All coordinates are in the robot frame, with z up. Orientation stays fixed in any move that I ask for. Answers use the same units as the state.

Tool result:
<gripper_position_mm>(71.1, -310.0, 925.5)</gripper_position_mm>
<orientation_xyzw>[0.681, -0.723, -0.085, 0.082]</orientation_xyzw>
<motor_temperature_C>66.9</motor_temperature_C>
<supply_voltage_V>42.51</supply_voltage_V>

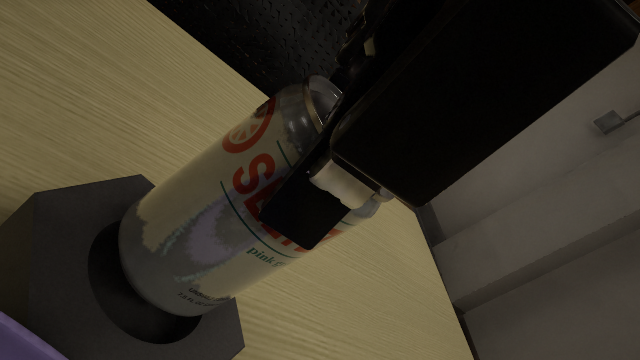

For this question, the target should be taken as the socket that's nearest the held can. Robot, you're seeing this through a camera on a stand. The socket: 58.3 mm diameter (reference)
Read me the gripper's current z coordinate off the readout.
925.5 mm
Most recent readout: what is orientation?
[0.681, -0.723, -0.085, 0.082]
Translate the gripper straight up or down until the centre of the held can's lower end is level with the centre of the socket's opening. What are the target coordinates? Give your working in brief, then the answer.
Now at (71.1, -310.0, 925.5)
Move by (0.0, 0.0, -2.1)
x: 71.1 + 0.0 = 71.1
y: -310.0 + 0.0 = -310.0
z: 925.5 - 2.1 = 923.4
So: (71.1, -310.0, 923.4)
